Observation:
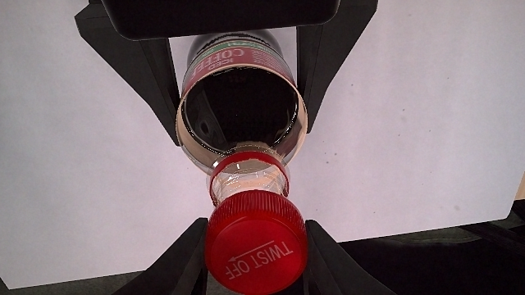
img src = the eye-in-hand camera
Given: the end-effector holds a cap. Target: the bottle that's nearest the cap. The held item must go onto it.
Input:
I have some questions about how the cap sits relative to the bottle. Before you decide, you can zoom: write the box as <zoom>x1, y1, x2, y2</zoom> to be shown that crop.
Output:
<zoom>110, 75, 330, 295</zoom>
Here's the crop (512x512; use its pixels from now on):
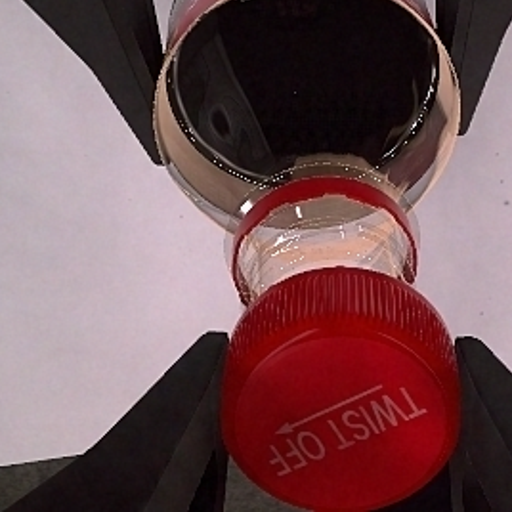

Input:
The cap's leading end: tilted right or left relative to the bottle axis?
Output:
Right

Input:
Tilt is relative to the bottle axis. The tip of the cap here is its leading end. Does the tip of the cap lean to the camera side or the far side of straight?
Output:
It leans to the far side, by 10°.

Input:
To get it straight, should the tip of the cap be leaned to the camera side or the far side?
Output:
Lean it 10° to the camera side.

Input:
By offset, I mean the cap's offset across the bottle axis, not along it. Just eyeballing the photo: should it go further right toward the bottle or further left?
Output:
It should go further left.

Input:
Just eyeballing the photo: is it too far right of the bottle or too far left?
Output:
It's too far right.

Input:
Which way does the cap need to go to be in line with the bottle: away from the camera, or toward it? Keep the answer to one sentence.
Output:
It needs to go away from the camera.

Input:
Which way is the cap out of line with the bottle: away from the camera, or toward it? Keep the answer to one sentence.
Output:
It is out of line toward the camera.

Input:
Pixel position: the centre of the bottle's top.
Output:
(330,316)

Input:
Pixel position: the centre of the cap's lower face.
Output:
(341,363)

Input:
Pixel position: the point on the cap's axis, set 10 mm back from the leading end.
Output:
(340,412)

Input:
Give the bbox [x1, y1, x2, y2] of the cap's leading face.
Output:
[227, 263, 454, 454]

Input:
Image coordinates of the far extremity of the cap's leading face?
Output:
(350,453)

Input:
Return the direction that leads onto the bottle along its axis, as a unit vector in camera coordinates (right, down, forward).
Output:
[-0.10, -0.54, 0.84]

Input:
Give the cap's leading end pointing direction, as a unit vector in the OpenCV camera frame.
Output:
[-0.01, -0.39, 0.92]

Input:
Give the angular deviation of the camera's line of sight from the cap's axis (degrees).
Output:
35°

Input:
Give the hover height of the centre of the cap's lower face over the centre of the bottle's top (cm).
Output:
1.67 cm

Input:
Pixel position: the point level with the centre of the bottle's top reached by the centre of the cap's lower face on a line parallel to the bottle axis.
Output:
(331,281)

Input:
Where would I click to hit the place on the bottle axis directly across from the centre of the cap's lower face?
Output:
(340,400)
